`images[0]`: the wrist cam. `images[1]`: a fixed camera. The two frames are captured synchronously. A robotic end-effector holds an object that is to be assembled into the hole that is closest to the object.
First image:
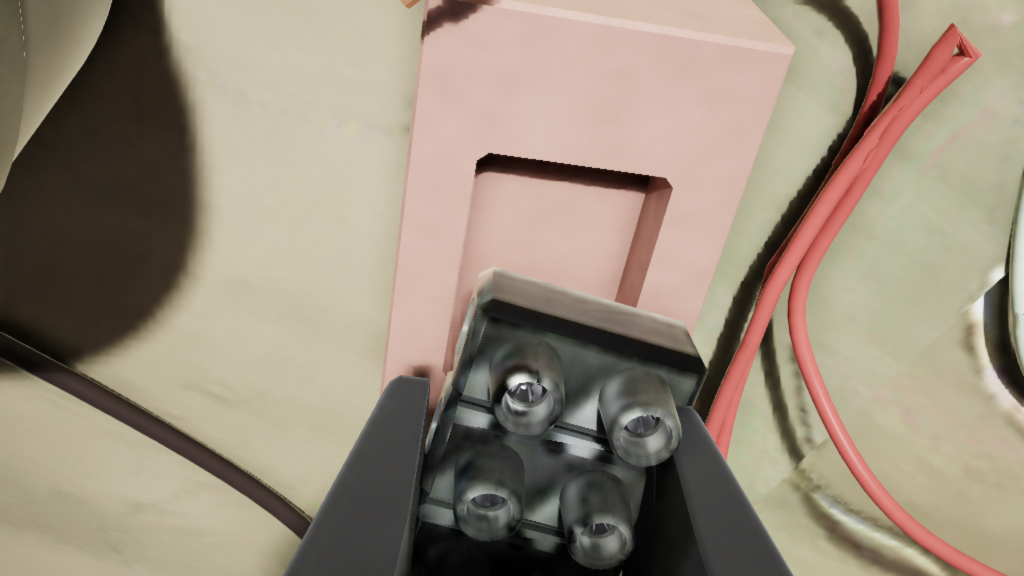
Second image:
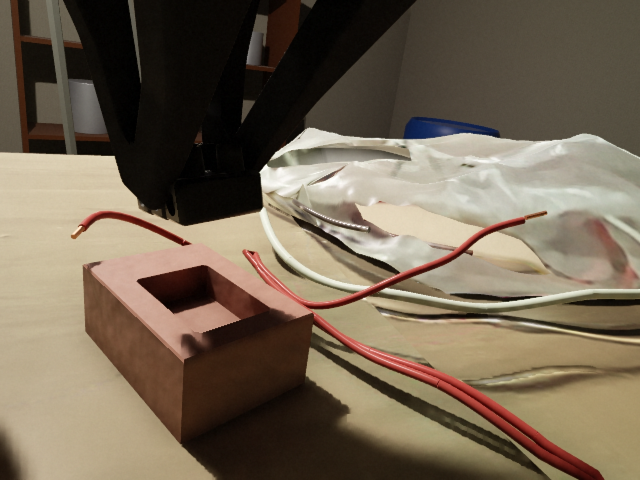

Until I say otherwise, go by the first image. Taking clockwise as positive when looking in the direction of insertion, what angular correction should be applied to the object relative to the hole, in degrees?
-8°
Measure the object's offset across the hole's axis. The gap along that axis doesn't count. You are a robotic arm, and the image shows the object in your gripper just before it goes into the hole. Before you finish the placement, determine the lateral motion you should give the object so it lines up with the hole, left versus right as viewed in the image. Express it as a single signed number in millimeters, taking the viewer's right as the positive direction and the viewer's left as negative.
+3.2 mm
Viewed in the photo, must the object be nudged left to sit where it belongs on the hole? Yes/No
No
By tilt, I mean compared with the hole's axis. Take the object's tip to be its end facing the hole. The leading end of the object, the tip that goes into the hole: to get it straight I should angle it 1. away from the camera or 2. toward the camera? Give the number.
2
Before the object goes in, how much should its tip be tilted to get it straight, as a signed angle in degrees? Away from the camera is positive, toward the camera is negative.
-13°
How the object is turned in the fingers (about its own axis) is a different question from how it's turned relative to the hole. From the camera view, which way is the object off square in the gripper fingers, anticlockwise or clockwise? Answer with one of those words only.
clockwise
